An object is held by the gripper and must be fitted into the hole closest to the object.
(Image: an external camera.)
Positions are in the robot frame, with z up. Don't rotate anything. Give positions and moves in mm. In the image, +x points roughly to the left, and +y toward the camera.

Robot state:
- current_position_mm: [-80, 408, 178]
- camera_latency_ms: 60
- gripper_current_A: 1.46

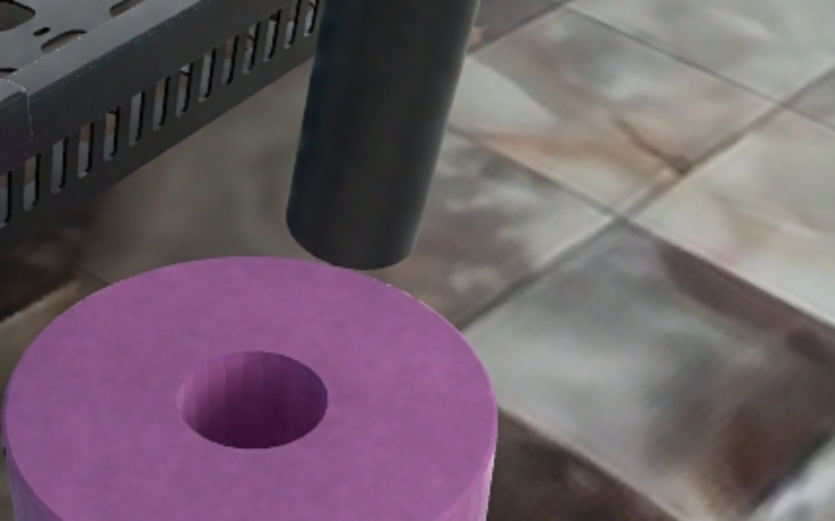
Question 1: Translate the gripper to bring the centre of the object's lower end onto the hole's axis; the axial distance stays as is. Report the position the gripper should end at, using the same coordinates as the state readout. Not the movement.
[-67, 403, 178]
